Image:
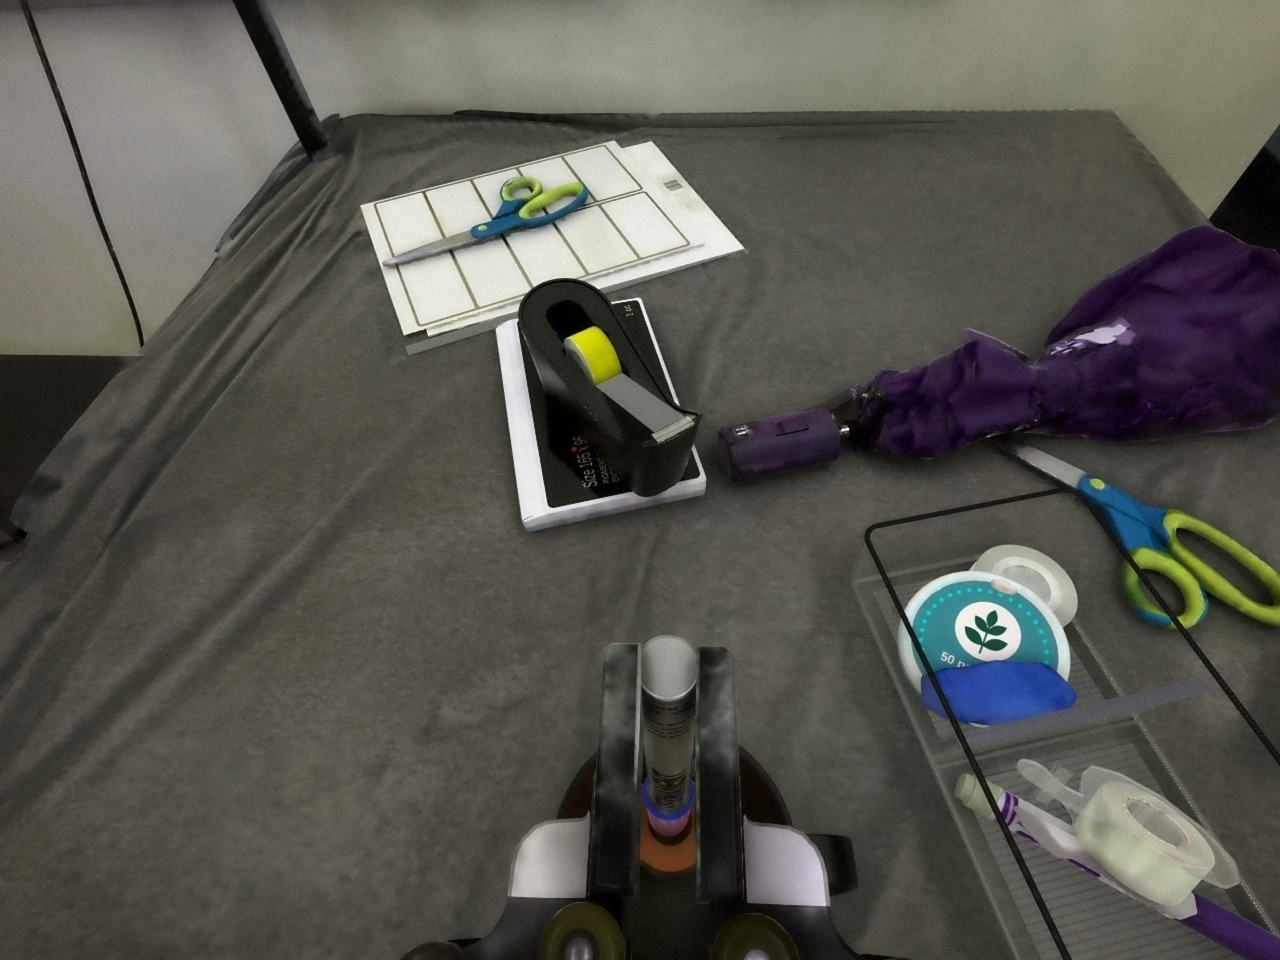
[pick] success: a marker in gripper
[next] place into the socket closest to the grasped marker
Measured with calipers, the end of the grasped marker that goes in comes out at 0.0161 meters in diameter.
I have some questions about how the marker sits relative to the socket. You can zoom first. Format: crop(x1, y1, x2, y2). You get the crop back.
crop(630, 750, 750, 870)
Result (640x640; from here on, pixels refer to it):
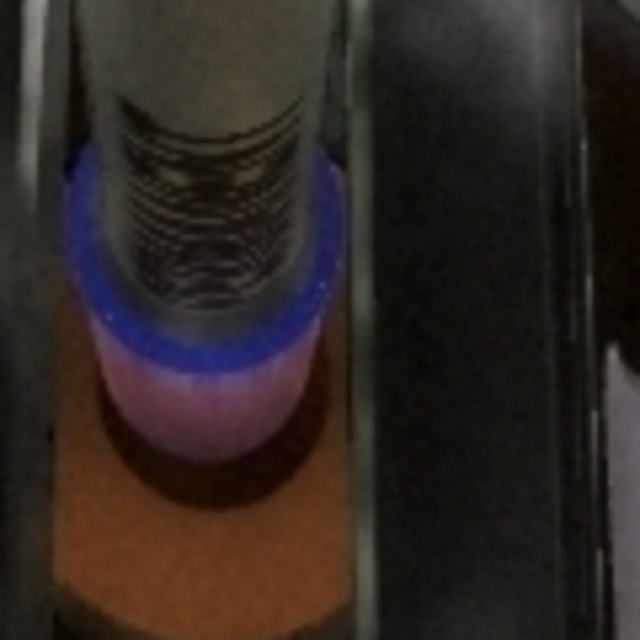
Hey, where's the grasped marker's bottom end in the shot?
(205, 340)
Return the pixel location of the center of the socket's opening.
(212, 374)
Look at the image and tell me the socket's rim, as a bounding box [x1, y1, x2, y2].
[94, 244, 331, 510]
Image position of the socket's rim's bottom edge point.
(215, 511)
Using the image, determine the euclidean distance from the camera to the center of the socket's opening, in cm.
28.3 cm
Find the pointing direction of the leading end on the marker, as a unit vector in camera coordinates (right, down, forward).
[0.04, 0.59, 0.81]
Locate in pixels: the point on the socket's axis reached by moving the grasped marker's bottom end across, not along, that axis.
(212, 371)
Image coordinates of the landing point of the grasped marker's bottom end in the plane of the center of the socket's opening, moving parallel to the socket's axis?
(205, 344)
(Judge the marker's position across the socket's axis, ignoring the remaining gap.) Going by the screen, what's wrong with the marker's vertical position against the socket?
It's high
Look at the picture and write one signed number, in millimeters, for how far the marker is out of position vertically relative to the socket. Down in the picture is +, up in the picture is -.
-2.0 mm
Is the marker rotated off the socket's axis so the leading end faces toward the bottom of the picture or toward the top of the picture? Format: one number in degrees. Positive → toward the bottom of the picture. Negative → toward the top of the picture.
0
